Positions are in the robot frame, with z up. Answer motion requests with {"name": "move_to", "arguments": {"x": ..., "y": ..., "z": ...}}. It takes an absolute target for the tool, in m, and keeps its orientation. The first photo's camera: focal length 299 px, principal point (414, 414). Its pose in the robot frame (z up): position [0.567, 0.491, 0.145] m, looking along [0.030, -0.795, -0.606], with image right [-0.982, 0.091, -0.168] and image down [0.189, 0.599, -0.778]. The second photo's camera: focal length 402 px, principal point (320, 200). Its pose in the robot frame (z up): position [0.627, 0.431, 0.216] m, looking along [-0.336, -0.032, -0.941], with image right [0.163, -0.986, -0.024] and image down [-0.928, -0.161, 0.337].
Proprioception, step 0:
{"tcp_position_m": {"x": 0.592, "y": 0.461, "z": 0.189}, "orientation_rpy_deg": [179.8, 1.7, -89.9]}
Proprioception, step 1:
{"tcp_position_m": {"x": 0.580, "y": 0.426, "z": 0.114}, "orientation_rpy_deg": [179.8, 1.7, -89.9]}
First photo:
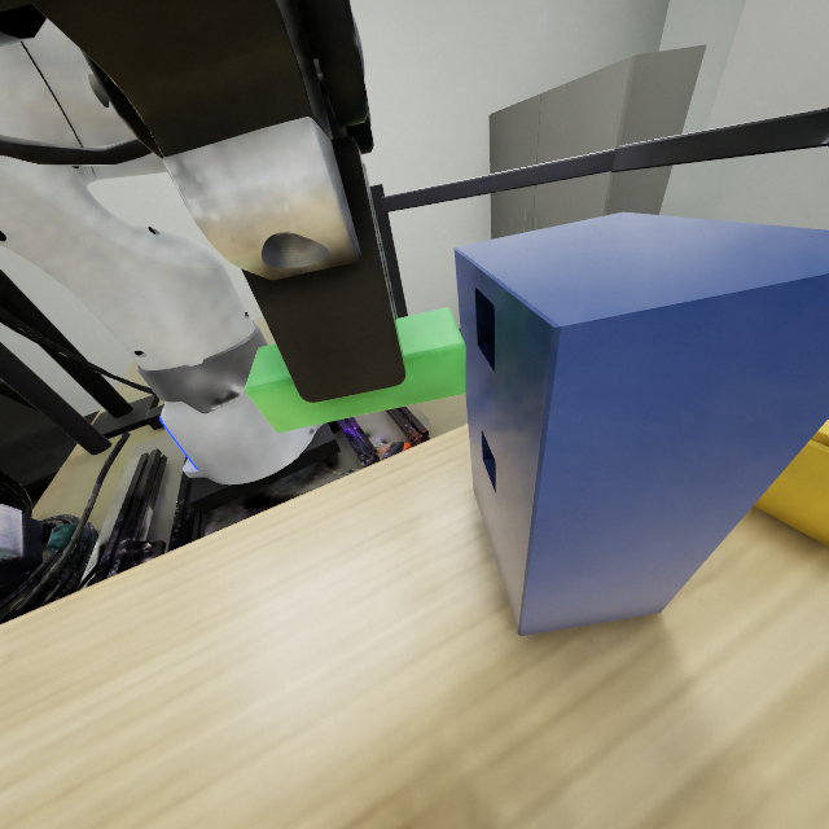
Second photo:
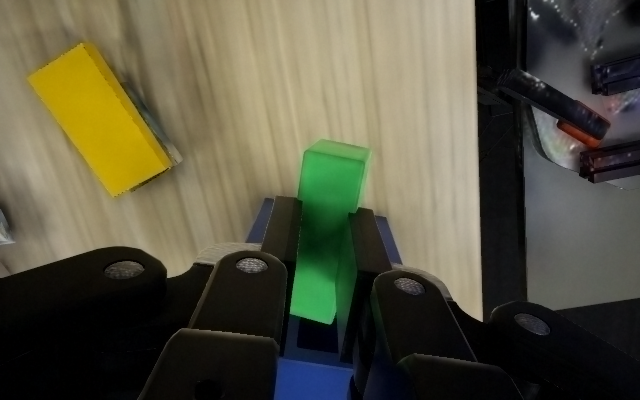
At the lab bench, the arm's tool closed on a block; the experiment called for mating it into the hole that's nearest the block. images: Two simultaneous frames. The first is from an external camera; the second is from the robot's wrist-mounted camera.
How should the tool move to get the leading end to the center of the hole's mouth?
{"name": "move_to", "arguments": {"x": 0.572, "y": 0.420, "z": 0.116}}
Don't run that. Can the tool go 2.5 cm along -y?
{"name": "move_to", "arguments": {"x": 0.580, "y": 0.401, "z": 0.114}}
